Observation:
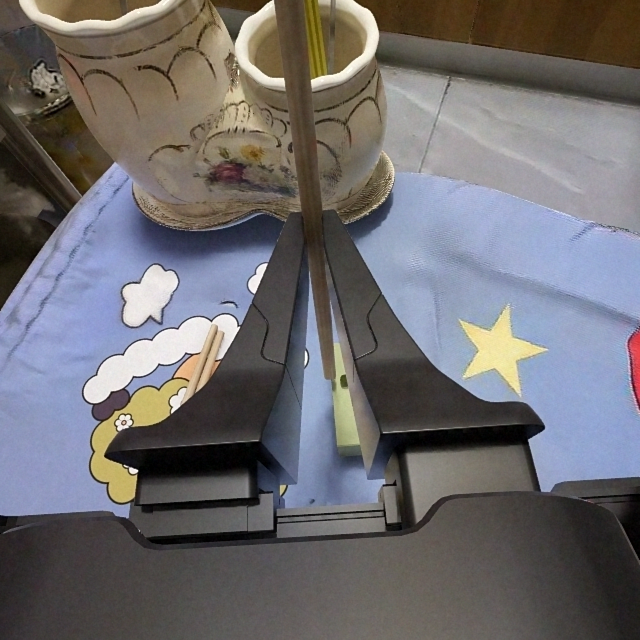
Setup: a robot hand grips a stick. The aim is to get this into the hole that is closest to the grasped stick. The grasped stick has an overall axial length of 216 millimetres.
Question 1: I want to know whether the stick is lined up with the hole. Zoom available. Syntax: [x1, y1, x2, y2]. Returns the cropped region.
[290, 320, 390, 420]
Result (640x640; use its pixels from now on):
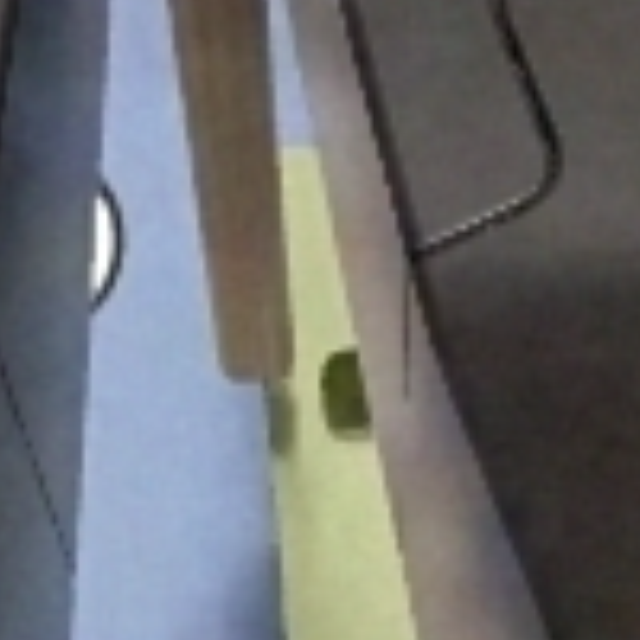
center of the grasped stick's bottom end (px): (256, 349)
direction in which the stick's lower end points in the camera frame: [0.06, 0.46, 0.89]
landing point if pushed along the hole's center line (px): (264, 389)

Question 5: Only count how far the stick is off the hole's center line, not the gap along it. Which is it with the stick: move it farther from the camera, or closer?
Move it closer to the camera, 2 mm.

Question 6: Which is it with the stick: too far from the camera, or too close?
Too far from the camera, 2 mm.

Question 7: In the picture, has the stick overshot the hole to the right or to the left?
It has overshot to the left.

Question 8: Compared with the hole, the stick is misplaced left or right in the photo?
Left

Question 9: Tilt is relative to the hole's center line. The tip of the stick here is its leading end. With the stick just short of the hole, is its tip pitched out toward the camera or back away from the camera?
Out toward the camera

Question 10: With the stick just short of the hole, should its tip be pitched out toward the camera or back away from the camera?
Back away from the camera
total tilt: 3°
